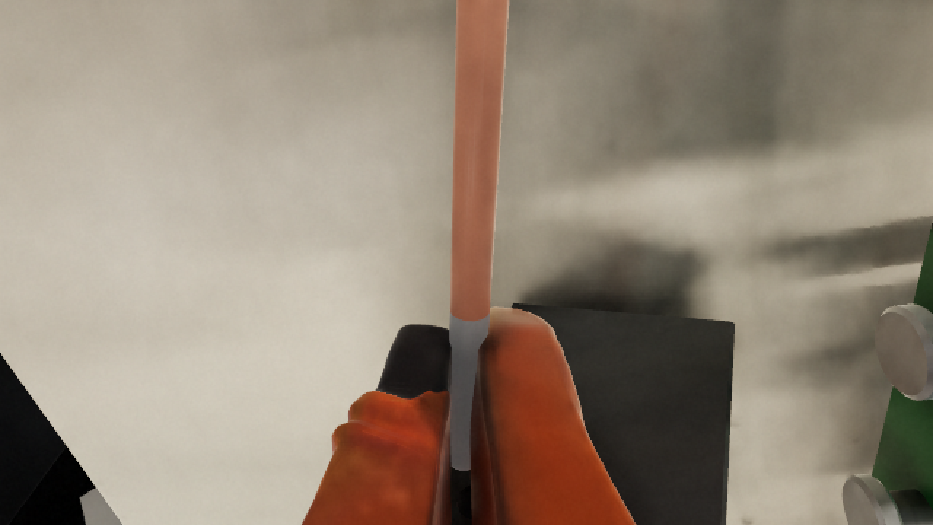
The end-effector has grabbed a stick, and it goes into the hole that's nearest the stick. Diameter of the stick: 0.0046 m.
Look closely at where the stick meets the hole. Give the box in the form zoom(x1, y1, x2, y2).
zoom(340, 275, 590, 525)
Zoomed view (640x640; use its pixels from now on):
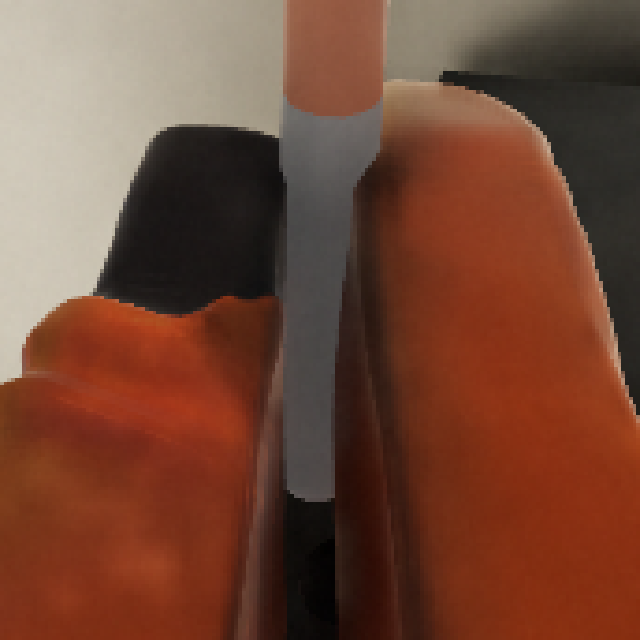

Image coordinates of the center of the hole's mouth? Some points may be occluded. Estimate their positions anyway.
(349, 577)

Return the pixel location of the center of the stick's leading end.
(315, 481)

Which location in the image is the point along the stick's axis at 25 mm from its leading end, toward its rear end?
(332, 92)

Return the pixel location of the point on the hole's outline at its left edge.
(297, 592)

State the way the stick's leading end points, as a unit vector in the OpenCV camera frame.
[-0.03, 0.86, 0.51]

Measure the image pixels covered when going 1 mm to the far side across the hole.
15.1

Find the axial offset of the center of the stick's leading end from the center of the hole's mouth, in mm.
8 mm

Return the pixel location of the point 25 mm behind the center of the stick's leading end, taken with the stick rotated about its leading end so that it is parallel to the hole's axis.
(218, 99)

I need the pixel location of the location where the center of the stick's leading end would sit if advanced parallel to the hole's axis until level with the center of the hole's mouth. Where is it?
(341, 579)

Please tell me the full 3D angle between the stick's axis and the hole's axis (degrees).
12°
